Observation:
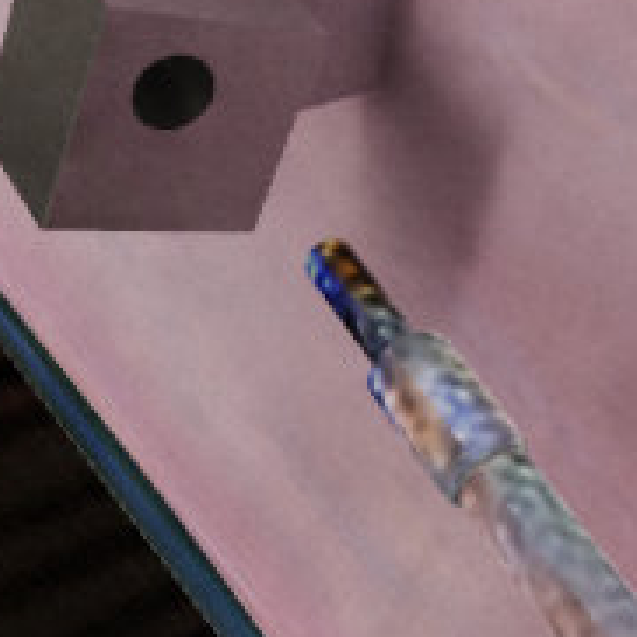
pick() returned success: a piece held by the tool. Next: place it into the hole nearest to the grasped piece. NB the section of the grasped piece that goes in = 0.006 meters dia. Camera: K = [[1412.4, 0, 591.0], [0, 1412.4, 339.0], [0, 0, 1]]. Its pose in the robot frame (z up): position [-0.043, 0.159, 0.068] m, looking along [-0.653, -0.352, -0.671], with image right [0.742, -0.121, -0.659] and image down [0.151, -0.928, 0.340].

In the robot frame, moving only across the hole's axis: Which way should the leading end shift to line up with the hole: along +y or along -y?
+y
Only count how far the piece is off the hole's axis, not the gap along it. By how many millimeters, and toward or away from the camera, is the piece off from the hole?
3.3 mm away from the camera.
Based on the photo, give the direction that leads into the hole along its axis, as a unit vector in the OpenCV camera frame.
[-0.57, -0.62, 0.54]
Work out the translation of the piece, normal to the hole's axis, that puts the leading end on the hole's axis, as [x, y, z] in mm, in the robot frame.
[0.0, 1.6, 3.8]
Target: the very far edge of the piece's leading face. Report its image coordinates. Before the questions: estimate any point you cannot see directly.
(335, 268)
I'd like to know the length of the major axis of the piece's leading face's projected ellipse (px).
52 px
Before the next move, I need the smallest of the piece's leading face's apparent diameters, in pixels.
34 px
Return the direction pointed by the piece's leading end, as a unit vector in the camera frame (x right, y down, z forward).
[-0.56, -0.64, 0.53]
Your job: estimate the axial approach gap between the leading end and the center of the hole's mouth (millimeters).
34.3 mm
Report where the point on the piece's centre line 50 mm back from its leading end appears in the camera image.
(559, 567)
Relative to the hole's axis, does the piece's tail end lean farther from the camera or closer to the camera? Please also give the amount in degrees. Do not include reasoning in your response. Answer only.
farther, 1 degree
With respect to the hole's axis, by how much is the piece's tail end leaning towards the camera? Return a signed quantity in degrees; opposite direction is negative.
-1
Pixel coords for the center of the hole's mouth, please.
(174, 92)
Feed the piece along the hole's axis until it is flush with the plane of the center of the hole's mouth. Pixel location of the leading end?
(202, 98)
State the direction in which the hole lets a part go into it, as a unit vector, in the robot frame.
[-0.87, 0.46, -0.20]
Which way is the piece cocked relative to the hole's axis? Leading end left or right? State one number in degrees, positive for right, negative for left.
1
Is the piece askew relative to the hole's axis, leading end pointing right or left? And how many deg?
right, 1 degree
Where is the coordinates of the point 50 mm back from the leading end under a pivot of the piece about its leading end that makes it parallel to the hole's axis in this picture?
(564, 558)
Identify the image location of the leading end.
(325, 254)
